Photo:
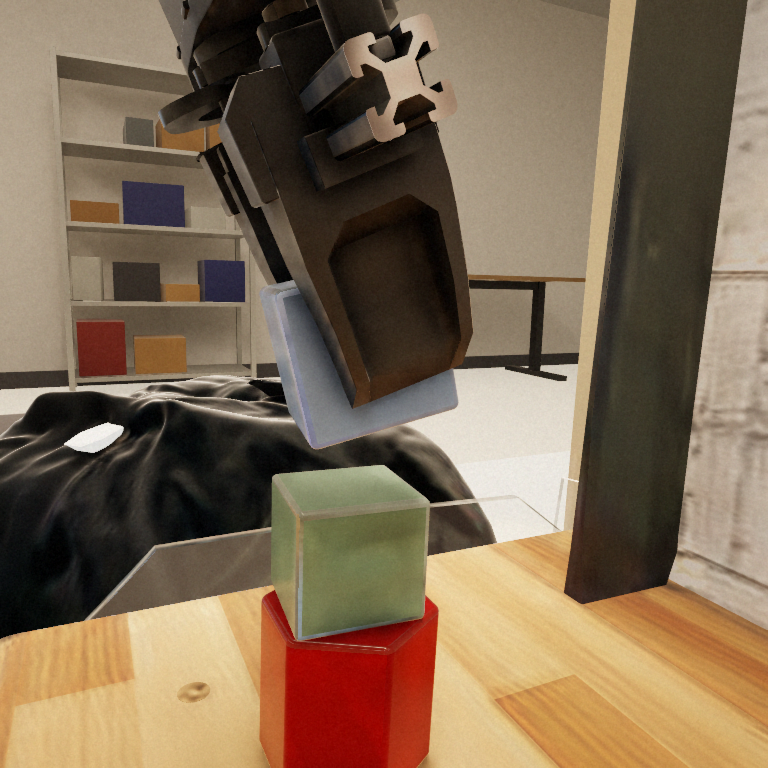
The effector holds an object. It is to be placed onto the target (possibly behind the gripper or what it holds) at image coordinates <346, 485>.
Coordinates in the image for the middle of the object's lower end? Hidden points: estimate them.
(368, 413)

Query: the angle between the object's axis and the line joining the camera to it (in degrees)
74 degrees

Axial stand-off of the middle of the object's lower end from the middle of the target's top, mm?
19.7 mm

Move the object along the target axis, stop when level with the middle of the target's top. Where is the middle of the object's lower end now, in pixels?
(367, 505)

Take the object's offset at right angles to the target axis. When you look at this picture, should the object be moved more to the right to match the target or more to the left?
left

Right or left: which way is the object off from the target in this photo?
It's off to the right.

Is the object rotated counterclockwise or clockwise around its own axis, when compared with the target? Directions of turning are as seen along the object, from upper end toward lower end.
clockwise

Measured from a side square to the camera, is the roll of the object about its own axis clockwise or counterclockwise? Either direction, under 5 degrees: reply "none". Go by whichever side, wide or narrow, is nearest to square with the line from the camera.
counterclockwise

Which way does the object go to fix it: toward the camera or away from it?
Away from the camera, 12.7 mm.

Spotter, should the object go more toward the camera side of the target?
No

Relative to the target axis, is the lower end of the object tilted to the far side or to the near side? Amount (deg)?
far side, 4 degrees

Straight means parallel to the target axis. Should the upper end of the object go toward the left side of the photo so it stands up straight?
No

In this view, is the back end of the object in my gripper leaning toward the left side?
Yes
